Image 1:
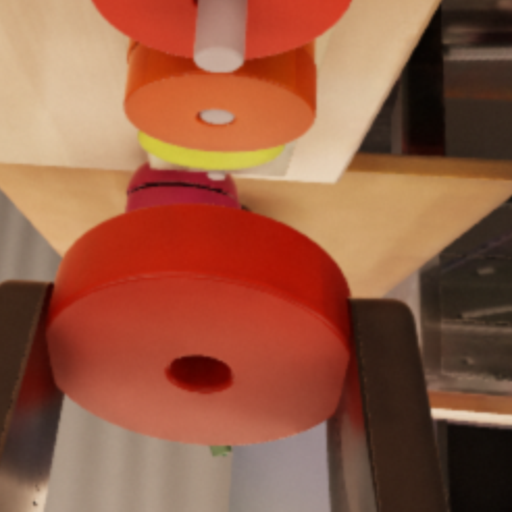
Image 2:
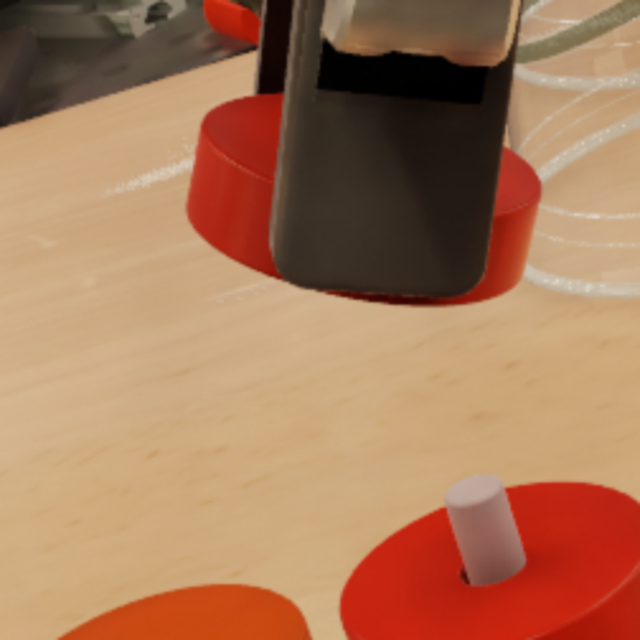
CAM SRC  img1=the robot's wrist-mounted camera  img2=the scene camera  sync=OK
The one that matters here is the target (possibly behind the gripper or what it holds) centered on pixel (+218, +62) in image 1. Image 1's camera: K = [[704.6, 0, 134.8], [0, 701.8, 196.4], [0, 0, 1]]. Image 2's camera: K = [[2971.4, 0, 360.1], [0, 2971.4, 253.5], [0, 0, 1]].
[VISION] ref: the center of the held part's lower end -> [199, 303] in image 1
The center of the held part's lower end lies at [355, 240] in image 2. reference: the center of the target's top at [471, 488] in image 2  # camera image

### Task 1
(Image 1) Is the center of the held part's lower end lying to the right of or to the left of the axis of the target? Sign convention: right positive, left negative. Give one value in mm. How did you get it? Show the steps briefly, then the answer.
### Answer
Leading end at [199, 303], target at [218, 62]
Gap along the axis ≈ 32.1 mm
Pushed straight on, it lands at [216, 76]
Its miss has a component of 1.4 px left
Scale that way ≈ 7.3 px/mm
Offset = 1.4 / 7.3 = 0.2 mm
=> -0.2
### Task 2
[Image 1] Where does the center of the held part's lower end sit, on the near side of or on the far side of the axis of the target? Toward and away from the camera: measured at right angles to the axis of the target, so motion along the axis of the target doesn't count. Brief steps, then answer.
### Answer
Image 1: leading end at [199, 303], target at [218, 62]
Image 2: leading end at [355, 240], target at [471, 488]
Let g be the gap along the axis, d the offset away from image 1's camera, and s the offset to the right in image 1
s ≈ -0.2 mm
In image 1 it looks 30.1 mm out along the axis: 0.88 g + 0.48 d = 30.1
In image 2 it looks -4.0 mm across the axis (right is positive): -1.0 d - 0.04 s = -4.0
Solving: g = 32.0 mm, d = 4.0 mm
=> Far side
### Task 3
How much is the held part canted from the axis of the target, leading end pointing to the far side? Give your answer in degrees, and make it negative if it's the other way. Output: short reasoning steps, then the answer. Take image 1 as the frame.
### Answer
If it were straight, the held part would be seen about 81° from end-on
It's seen about 54° from end-on
Its rear end leans 81 - 54 = 27° to the near side, so its leading end points to the far side
=> 27
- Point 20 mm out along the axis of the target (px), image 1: [208, 203]
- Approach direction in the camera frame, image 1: [0.10, -0.95, 0.30]
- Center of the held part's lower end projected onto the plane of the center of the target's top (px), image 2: [436, 497]
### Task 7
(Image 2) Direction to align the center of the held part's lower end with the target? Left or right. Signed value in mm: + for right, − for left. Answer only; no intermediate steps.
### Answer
4.0
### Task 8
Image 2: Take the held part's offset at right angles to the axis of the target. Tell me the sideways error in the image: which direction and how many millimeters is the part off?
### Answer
Left, 4.0 mm
